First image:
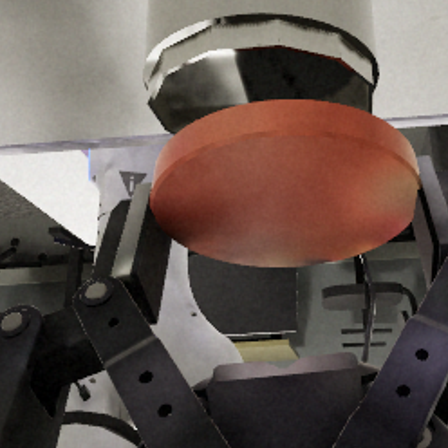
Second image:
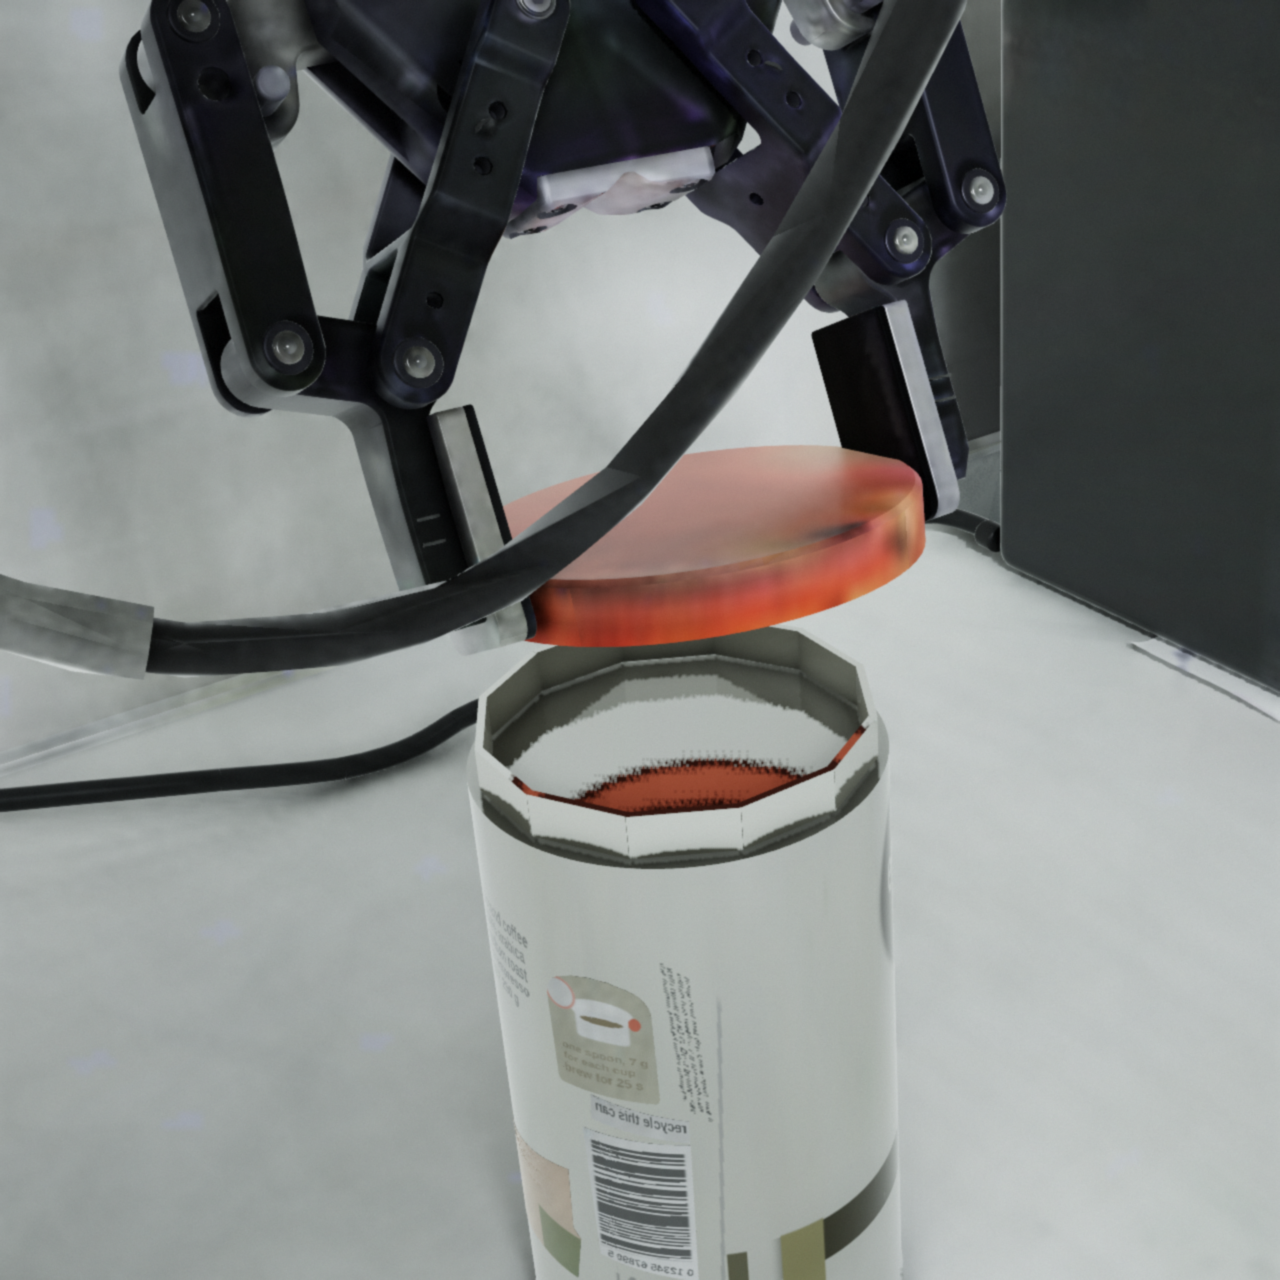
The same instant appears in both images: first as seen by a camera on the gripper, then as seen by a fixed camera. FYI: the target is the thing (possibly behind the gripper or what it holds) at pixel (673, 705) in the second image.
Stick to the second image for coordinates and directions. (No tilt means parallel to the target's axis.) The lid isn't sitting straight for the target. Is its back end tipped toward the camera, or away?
Away
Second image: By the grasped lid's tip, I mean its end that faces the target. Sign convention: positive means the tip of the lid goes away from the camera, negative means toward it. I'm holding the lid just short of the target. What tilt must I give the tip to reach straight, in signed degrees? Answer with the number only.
9
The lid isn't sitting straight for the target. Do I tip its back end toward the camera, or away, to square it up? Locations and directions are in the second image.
Toward
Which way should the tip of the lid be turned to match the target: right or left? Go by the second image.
Left
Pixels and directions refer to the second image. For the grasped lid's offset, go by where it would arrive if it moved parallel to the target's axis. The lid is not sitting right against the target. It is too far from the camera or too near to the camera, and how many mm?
Too far from the camera, by 3 mm.
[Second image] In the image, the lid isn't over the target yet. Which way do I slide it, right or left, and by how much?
Left, 6 mm
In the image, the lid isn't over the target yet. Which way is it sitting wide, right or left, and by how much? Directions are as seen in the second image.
Right, 6 mm
